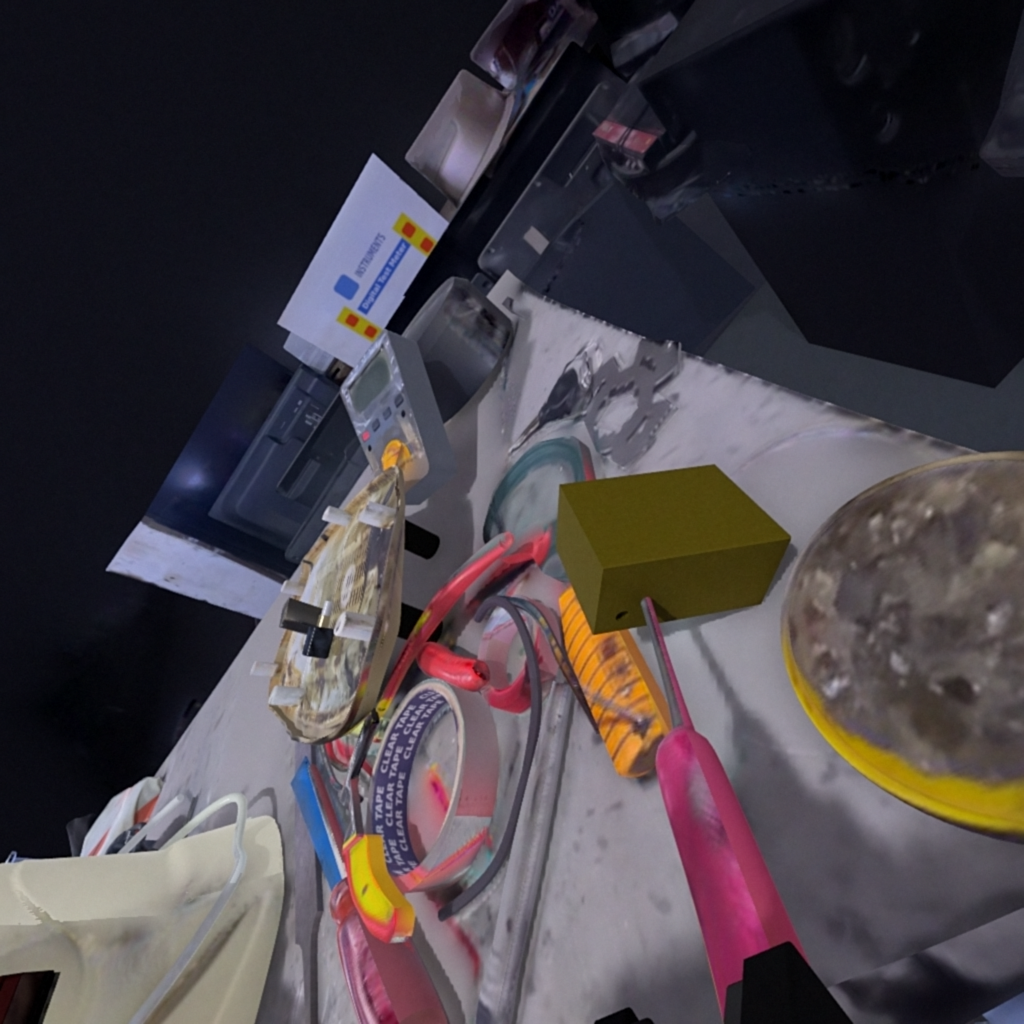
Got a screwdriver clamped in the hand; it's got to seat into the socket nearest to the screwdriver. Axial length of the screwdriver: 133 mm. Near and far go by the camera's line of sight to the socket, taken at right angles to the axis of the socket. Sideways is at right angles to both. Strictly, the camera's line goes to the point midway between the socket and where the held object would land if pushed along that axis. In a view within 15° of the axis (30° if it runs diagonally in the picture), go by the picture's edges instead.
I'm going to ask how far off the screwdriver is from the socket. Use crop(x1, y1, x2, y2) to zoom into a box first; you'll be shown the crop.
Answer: crop(580, 540, 720, 680)
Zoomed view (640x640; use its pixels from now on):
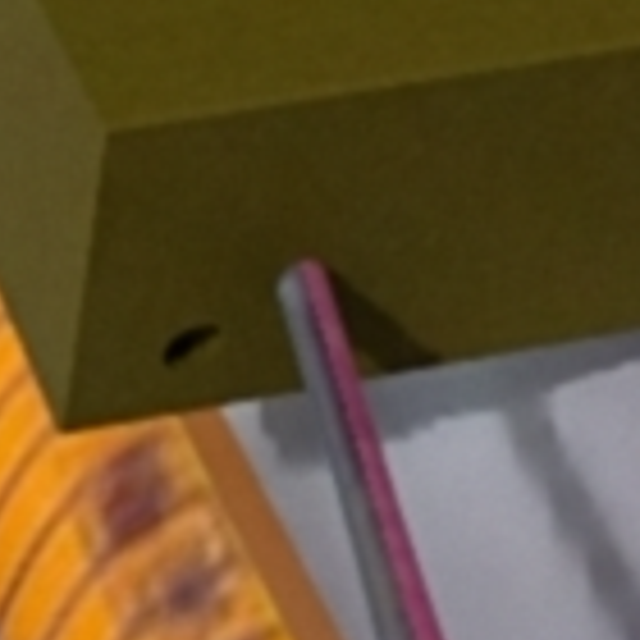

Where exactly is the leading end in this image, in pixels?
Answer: [301, 282]

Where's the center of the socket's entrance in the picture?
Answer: [194, 347]

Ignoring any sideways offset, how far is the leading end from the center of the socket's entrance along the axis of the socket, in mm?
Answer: 1.7 mm

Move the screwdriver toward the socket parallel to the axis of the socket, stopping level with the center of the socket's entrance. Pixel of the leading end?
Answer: [292, 266]

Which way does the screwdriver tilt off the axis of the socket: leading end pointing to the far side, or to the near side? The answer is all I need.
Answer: far side

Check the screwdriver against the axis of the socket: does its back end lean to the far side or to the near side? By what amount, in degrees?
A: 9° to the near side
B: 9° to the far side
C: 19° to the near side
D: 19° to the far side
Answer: C

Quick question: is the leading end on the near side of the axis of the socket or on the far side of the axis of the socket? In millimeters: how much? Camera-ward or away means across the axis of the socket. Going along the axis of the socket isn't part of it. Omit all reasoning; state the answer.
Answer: near side, 3.8 mm

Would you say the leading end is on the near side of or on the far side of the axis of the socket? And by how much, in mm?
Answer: near side, 3.8 mm

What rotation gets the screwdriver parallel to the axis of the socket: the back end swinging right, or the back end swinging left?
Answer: right

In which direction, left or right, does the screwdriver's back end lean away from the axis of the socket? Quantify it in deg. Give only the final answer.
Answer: left, 7°
